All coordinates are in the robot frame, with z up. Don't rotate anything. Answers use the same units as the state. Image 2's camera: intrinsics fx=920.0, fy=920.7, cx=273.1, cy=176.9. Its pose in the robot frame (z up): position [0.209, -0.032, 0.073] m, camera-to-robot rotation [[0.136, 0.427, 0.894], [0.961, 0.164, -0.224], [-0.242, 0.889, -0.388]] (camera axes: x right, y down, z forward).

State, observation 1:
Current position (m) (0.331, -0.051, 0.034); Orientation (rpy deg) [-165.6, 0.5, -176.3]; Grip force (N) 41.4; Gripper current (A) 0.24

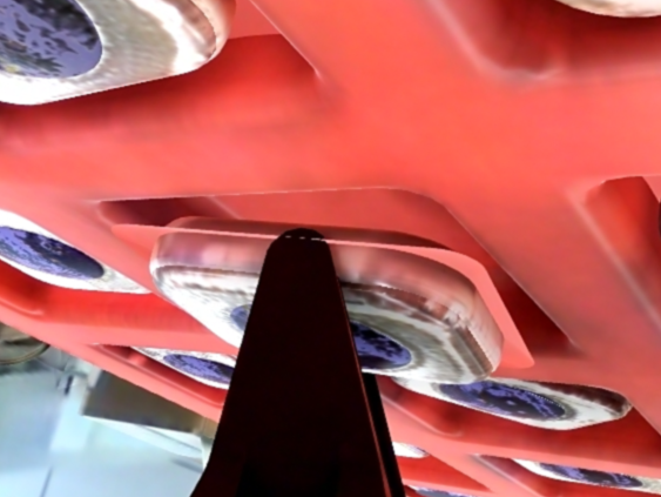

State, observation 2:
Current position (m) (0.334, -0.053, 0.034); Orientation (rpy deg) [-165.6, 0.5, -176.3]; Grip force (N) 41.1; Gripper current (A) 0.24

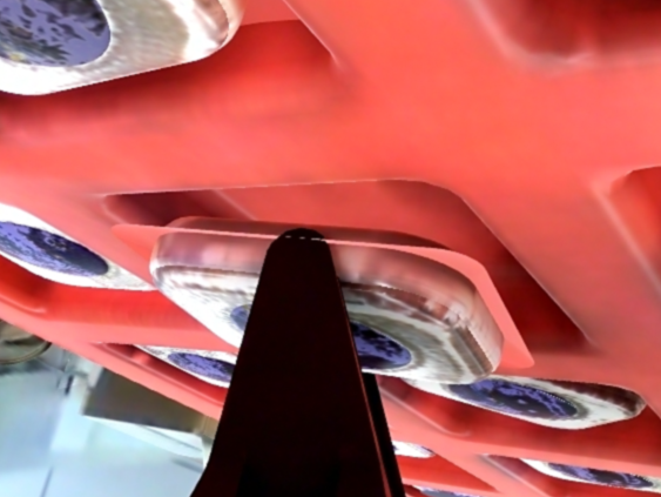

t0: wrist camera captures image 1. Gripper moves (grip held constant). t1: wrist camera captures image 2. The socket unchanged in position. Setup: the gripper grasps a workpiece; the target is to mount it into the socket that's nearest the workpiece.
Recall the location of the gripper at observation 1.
(0.331, -0.051, 0.034)
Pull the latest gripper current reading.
0.24 A
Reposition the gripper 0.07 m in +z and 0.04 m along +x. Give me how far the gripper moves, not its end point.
(0.040, 0.000, 0.070)
